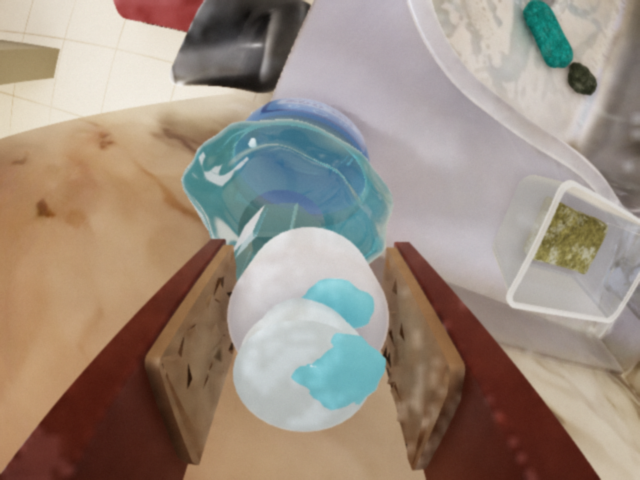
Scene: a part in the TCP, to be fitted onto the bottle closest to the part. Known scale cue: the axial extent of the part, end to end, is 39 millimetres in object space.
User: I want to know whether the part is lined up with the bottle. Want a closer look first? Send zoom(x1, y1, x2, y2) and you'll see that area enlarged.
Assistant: zoom(90, 150, 400, 460)
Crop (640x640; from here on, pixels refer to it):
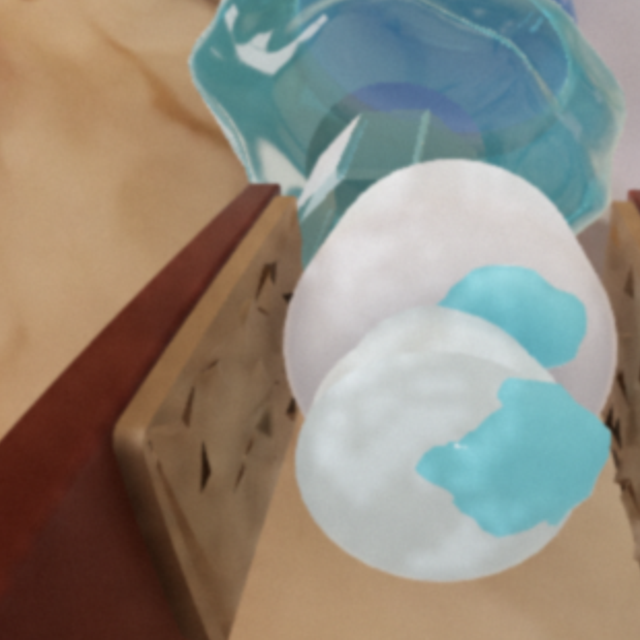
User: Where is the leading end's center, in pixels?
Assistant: (453, 289)
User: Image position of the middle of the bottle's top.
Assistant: (383, 253)
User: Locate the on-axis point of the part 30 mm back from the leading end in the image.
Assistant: (447, 417)
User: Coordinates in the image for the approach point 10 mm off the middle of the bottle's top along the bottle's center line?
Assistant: (373, 300)
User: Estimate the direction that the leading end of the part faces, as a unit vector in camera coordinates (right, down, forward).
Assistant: [-0.02, -0.18, 0.98]
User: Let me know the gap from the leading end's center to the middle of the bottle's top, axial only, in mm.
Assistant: 7.0 mm
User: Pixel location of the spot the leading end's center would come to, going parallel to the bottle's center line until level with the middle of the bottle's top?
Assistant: (454, 257)
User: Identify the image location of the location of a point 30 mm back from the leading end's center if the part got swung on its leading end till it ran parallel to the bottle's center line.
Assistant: (442, 493)
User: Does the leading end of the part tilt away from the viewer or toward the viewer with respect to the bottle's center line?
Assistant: Away
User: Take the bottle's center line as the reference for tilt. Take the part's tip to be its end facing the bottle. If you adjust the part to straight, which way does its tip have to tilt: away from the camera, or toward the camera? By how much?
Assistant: Toward the camera, 16.0 degrees
